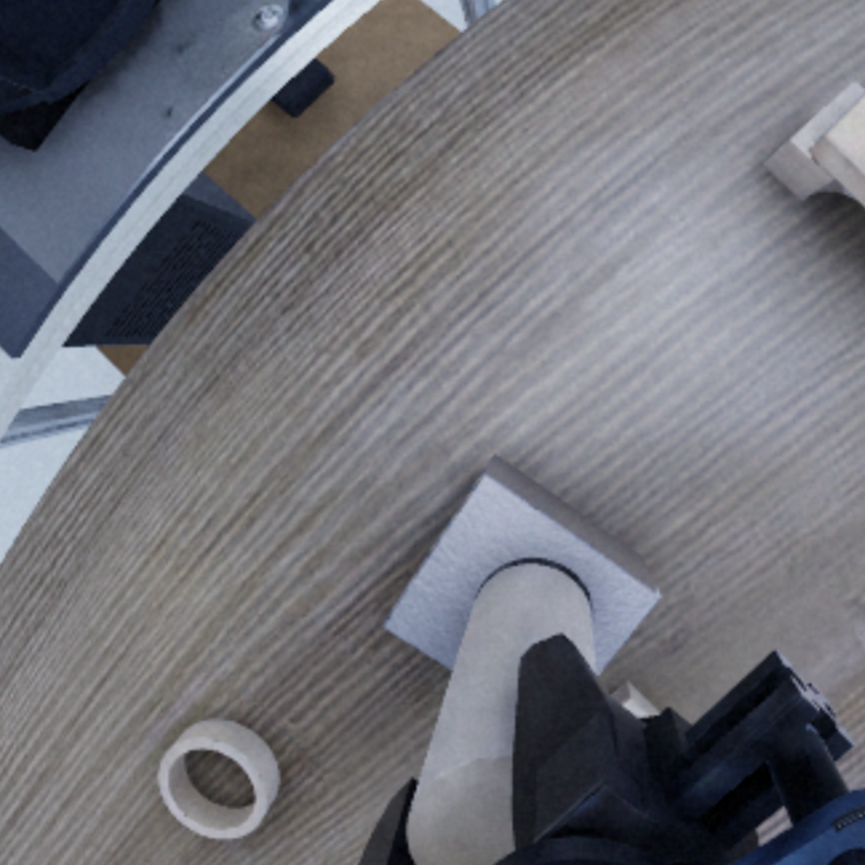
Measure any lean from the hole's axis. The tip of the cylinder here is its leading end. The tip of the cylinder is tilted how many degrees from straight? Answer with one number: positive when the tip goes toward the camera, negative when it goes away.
+3°
